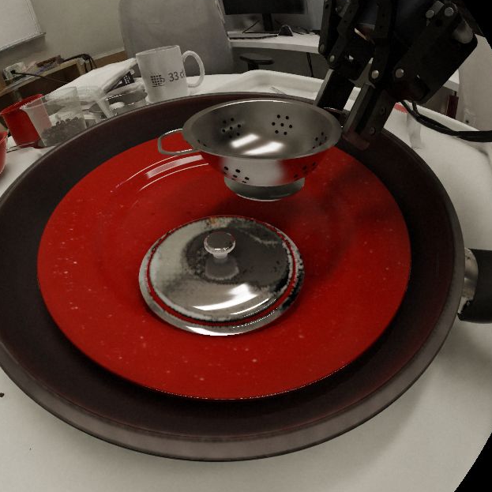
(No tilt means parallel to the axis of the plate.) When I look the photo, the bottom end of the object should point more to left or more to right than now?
left
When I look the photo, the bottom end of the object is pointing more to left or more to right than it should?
right
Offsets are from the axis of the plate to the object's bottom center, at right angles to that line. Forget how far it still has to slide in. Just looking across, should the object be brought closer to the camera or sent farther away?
closer
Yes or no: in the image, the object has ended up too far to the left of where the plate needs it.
No
